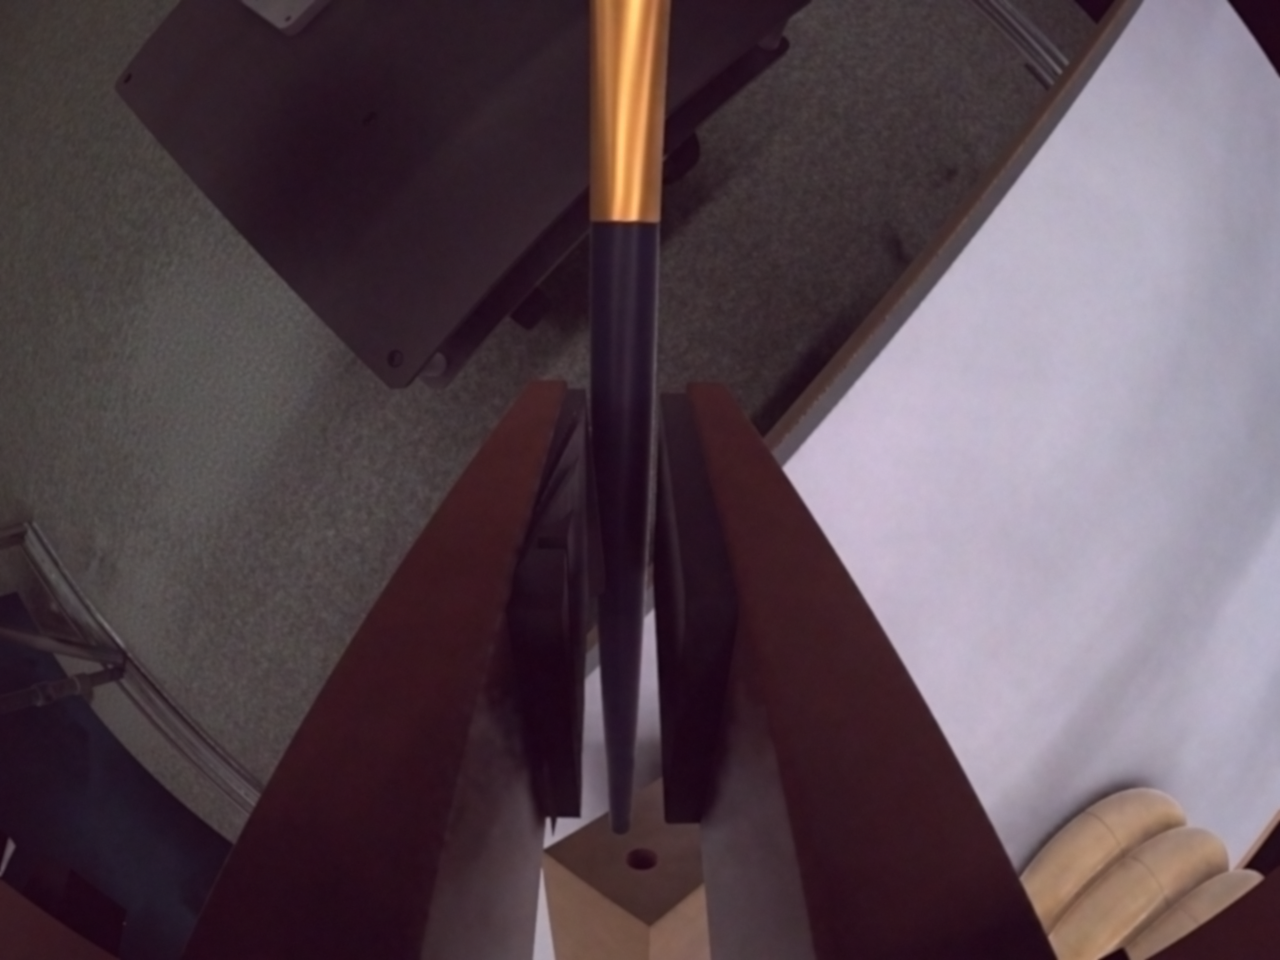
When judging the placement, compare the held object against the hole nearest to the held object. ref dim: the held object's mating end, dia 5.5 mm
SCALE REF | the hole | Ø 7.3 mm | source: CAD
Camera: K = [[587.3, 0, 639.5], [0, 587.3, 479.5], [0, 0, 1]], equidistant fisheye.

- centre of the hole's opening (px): x=641, y=859
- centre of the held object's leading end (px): x=620, y=830
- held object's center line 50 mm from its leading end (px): x=620, y=660
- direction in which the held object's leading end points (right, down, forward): [-0.02, 0.90, 0.44]
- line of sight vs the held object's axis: 29.8°
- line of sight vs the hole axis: 44.8°
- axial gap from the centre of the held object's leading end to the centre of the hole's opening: 12 mm
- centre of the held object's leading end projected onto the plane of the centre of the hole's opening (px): x=621, y=869
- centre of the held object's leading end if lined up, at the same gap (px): x=642, y=819
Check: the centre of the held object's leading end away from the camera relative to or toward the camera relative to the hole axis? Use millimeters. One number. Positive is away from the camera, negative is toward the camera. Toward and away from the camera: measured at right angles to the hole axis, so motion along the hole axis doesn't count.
-4
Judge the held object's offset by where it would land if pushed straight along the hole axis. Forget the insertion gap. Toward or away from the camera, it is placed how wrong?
Too much toward the camera
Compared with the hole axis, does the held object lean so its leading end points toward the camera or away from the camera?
away
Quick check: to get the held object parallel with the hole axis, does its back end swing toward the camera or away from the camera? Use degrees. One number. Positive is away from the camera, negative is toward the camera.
17.8
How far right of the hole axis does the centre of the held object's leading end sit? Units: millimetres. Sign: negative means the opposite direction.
-4
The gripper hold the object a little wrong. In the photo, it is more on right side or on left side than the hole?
Left side
